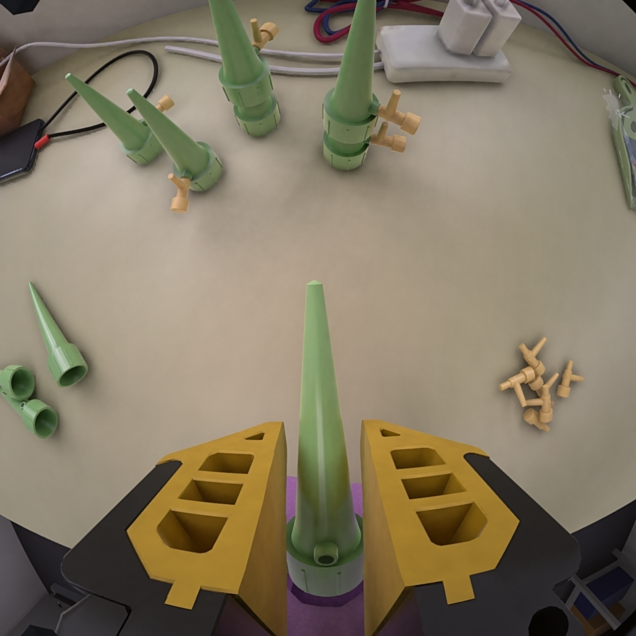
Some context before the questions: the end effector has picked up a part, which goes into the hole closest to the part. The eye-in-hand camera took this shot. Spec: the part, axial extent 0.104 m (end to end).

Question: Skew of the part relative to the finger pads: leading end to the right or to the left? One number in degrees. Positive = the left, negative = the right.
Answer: -1
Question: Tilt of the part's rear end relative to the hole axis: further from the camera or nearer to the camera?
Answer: Further
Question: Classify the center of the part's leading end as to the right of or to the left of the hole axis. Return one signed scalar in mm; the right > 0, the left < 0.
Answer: 0.4
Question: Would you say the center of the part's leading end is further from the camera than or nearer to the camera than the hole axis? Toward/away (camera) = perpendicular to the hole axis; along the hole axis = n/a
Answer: Nearer
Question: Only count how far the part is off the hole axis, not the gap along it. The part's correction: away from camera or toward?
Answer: Away from the camera.
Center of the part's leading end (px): (327, 565)
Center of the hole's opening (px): (326, 568)
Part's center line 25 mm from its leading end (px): (325, 525)
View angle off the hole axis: 26°
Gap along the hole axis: 8.6 mm
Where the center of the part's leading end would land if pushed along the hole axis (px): (328, 574)
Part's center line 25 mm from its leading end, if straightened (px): (325, 533)
